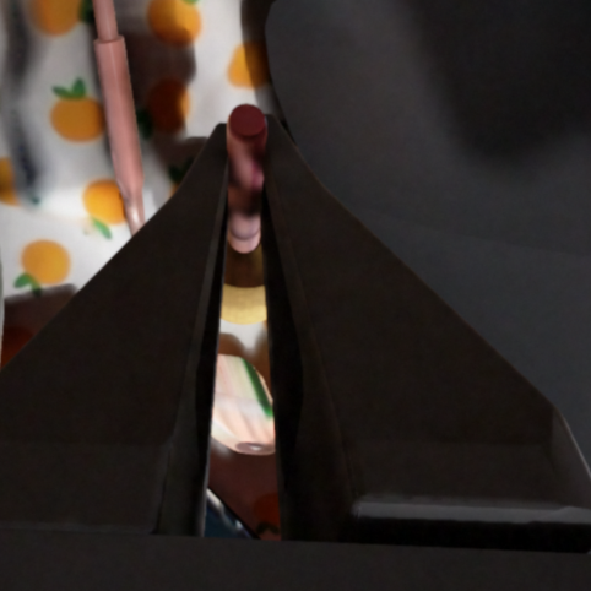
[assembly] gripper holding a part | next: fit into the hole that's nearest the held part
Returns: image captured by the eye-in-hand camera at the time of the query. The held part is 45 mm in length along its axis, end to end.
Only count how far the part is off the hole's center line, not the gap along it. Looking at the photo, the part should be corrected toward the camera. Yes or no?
No
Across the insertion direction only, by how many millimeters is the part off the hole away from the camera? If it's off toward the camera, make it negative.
-4.7 mm
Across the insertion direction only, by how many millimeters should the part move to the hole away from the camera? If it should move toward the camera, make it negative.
+4.7 mm
